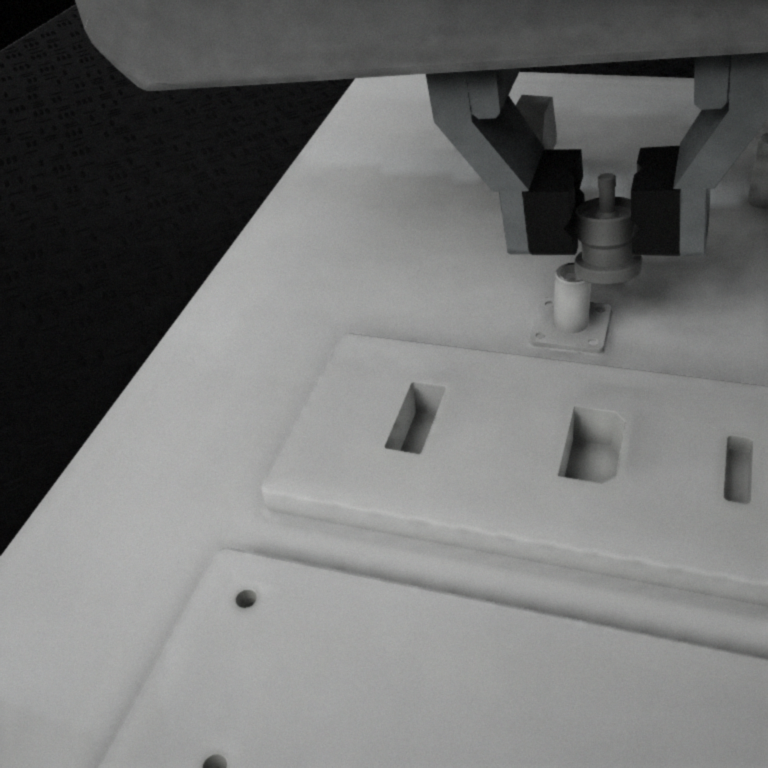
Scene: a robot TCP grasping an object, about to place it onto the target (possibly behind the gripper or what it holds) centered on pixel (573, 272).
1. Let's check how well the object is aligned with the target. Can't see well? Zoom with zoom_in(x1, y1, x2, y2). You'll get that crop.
zoom_in(520, 140, 740, 360)
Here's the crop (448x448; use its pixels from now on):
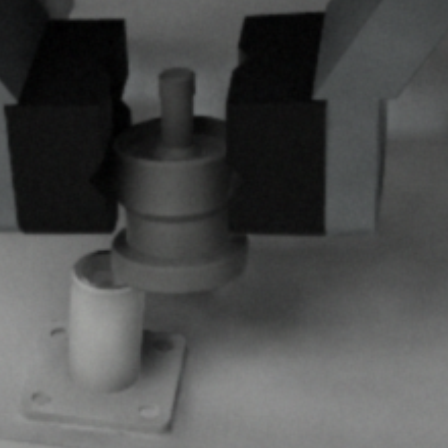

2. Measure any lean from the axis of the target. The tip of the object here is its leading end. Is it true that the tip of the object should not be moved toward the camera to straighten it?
Yes

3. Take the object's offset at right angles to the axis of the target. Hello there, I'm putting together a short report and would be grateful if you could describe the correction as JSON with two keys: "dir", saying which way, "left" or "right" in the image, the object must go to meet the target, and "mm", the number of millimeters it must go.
{"dir": "left", "mm": 7.7}

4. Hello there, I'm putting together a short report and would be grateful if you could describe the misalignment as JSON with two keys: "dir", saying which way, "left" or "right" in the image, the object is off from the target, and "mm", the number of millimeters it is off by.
{"dir": "right", "mm": 7.7}

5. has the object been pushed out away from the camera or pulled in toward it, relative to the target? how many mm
pulled in toward the camera, 4.3 mm

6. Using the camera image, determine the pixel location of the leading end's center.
(179, 266)

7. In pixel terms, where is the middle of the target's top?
(108, 269)

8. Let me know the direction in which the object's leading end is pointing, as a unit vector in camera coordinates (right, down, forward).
[0.14, 0.84, 0.52]

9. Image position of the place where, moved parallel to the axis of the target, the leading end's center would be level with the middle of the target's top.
(177, 295)
